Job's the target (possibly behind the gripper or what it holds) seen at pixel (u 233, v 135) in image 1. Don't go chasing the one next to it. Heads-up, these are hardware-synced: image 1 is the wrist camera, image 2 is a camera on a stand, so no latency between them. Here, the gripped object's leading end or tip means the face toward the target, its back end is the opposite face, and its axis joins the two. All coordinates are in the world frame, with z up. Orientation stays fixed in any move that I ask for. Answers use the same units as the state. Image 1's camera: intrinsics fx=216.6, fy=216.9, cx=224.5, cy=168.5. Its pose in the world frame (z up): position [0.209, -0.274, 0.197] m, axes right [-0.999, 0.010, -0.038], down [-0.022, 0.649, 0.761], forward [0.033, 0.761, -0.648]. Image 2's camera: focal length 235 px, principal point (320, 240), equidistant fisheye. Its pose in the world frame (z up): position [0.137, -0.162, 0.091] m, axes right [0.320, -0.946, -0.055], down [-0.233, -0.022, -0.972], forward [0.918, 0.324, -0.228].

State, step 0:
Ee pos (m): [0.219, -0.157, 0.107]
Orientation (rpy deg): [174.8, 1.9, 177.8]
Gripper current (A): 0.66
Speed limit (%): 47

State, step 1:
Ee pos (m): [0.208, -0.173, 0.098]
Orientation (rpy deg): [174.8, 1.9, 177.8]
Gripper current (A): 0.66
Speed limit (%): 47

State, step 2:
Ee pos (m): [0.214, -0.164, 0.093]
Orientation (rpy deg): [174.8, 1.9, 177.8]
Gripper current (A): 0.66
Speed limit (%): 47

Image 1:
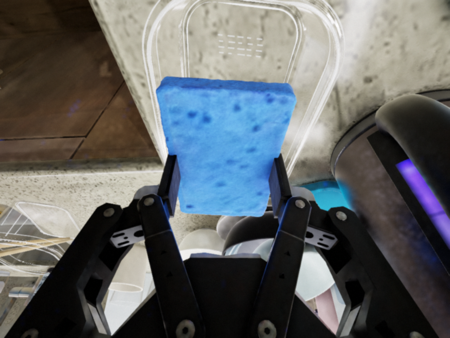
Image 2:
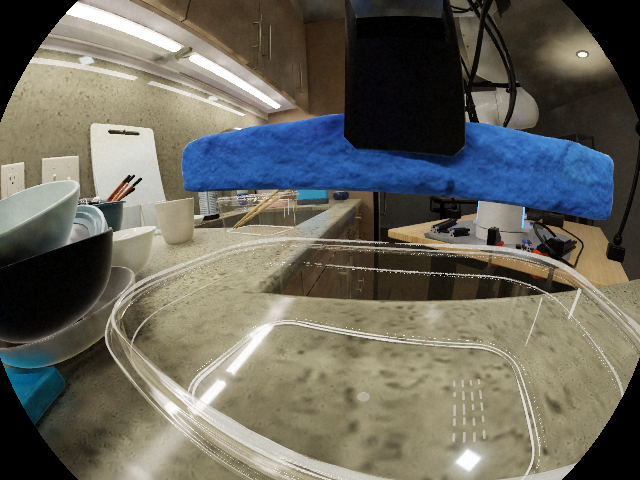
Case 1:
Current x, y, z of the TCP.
[0.214, -0.164, 0.093]
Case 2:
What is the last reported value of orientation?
[174.8, 1.9, 177.8]
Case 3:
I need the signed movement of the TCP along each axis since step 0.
[-0.005, -0.007, -0.014]
